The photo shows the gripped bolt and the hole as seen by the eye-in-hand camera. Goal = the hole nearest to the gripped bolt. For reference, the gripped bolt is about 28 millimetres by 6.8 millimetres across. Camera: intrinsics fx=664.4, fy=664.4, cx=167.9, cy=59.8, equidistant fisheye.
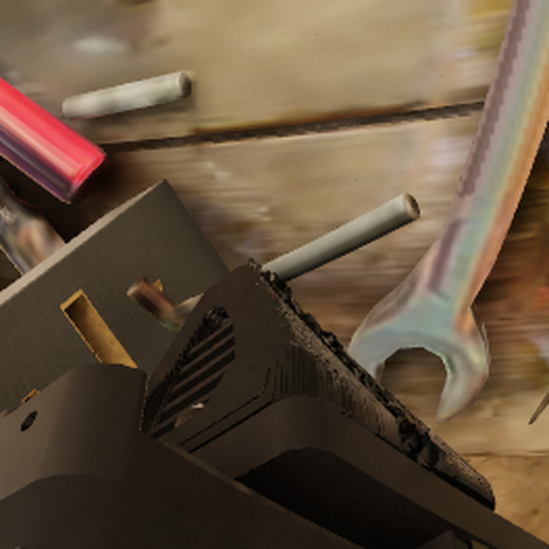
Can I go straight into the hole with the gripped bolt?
No. Swing the gripped bolt's back end 7 degrees to the far side, pivoting on its leading end. Twist it 15 degrees clockwise, as seen from its back end. Move the gripped bolt 7.3 mm to the near side. Then slide it straight in.
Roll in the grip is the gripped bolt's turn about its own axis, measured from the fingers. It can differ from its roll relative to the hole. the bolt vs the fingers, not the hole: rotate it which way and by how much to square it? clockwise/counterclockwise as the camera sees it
counterclockwise, 4°
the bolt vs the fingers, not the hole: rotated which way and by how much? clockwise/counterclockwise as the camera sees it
clockwise, 4°
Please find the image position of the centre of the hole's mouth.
(104, 344)
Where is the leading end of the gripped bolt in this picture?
(166, 320)
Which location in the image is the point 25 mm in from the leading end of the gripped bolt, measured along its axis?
(227, 295)
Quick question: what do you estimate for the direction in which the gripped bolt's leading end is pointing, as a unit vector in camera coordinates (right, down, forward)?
[-0.59, 0.52, 0.61]
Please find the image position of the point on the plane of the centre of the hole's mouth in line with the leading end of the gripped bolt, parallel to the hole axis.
(122, 338)
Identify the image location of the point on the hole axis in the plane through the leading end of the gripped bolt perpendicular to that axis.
(148, 327)
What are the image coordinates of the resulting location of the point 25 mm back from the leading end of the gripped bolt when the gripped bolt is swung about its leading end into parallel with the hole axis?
(235, 291)
